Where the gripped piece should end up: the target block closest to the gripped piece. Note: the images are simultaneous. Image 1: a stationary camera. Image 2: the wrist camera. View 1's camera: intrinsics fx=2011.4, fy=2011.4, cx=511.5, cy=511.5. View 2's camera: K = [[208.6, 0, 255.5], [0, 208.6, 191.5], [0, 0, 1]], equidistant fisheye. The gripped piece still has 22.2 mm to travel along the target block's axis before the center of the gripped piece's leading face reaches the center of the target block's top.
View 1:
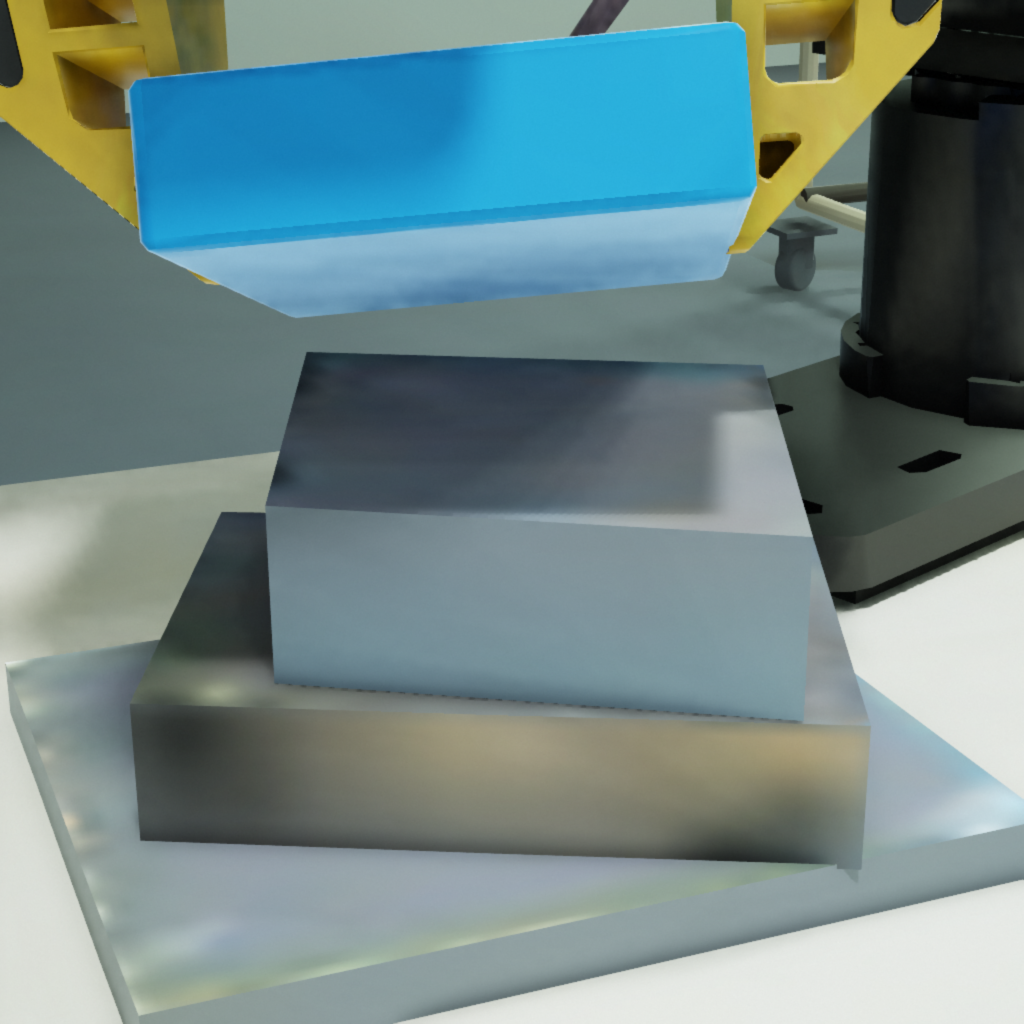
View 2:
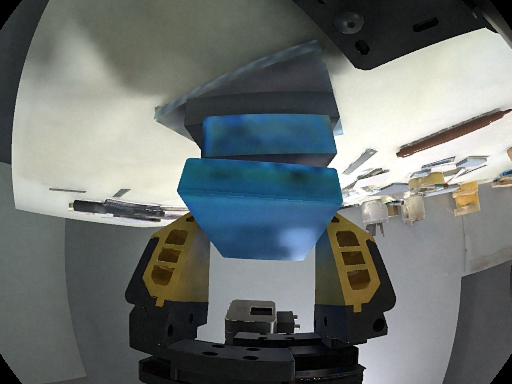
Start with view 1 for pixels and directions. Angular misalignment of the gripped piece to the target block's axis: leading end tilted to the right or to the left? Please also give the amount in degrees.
right, 4°
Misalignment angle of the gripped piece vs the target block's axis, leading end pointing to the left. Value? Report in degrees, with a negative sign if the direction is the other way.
-4
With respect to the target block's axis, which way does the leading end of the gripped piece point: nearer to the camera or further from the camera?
nearer
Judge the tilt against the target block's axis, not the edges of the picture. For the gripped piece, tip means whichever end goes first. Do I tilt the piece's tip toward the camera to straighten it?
No.
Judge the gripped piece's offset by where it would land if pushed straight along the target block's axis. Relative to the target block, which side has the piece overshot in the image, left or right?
Left
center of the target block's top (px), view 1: (527, 431)
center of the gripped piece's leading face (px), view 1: (475, 270)
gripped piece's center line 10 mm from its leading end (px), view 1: (469, 194)
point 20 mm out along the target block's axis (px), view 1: (527, 286)
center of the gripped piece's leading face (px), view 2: (262, 211)
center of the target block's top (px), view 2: (271, 176)
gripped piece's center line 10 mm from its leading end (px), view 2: (262, 225)
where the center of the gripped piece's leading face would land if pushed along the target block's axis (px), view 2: (260, 177)
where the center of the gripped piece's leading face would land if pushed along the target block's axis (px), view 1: (477, 432)
